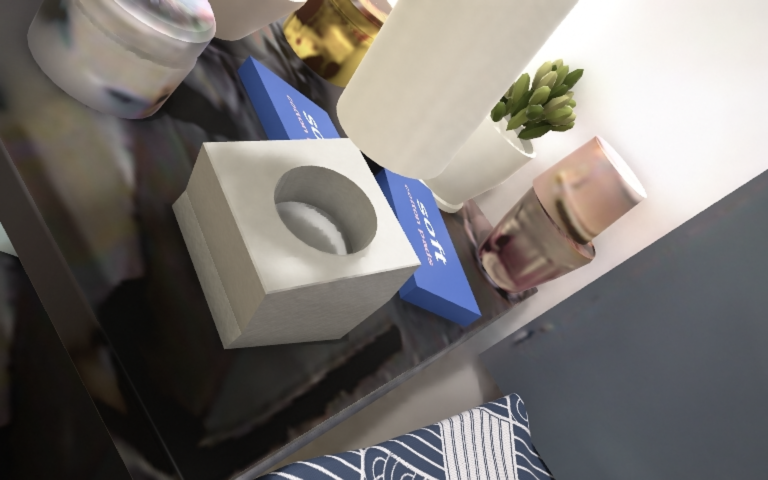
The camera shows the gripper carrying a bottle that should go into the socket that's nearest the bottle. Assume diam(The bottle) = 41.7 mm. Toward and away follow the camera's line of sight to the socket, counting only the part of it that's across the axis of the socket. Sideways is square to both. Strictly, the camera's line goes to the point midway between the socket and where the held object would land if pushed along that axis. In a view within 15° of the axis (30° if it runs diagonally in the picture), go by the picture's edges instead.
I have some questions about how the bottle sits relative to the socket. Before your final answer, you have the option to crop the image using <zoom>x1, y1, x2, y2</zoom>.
<zoom>150, 0, 600, 450</zoom>
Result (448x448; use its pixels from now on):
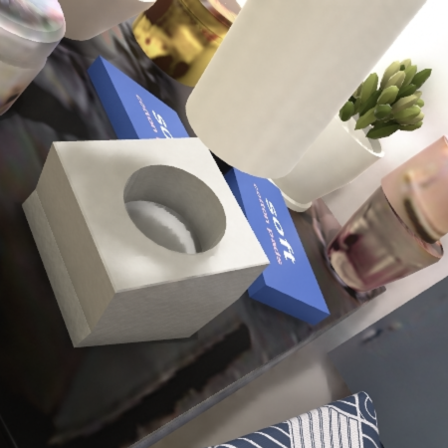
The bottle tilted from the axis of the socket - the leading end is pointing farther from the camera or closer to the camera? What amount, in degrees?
6° closer
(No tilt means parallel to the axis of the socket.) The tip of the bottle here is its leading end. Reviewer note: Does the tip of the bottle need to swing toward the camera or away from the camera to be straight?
The tip needs to swing 6° away from the camera.
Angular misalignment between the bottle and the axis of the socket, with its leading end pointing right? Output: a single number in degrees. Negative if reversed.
-1
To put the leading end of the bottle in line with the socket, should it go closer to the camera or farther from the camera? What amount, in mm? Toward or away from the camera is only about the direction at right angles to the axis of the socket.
1.9 mm farther
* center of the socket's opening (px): [176, 207]
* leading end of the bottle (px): [241, 132]
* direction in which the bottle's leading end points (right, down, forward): [-0.49, 0.62, 0.61]
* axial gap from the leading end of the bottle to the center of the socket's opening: 48.0 mm
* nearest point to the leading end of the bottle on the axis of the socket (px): [230, 121]
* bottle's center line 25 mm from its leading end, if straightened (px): [278, 77]
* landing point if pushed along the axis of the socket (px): [185, 217]
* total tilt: 6°
